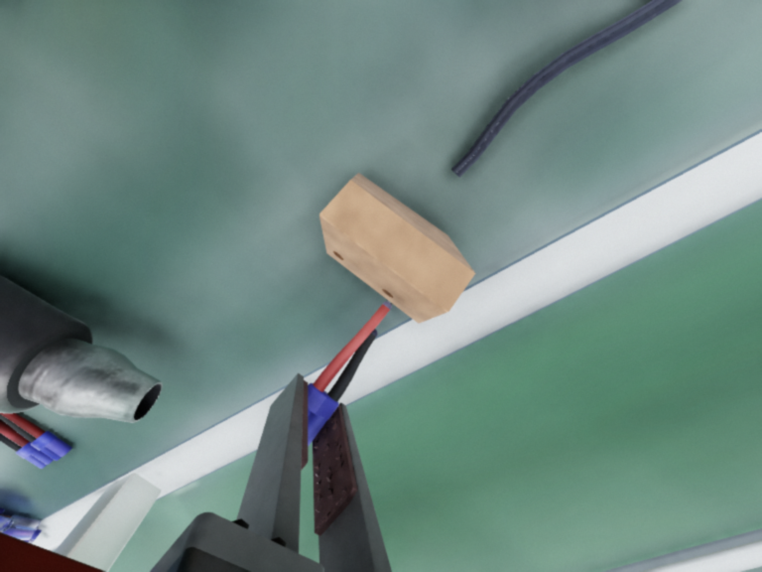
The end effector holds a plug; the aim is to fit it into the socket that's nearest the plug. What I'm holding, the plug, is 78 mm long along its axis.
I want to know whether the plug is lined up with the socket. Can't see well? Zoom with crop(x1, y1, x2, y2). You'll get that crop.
crop(330, 260, 430, 360)
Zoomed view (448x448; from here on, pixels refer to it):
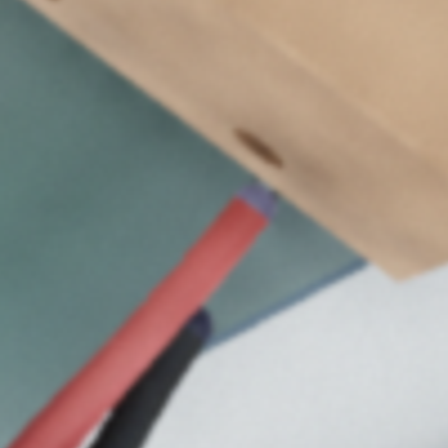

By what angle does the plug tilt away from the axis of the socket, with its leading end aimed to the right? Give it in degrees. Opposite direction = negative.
-0.5

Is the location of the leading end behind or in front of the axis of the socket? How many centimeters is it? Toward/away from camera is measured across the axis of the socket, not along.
Can't tell exactly from this view: probably between 0.50 cm in front and 0.50 cm behind. I'd look again from closer, or from another side.
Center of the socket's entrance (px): (258, 148)
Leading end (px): (267, 189)
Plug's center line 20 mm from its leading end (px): (160, 330)
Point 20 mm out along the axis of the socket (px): (153, 282)
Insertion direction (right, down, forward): [0.60, -0.77, 0.24]
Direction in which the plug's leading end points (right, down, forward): [0.59, -0.78, 0.21]
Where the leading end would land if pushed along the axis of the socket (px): (287, 162)
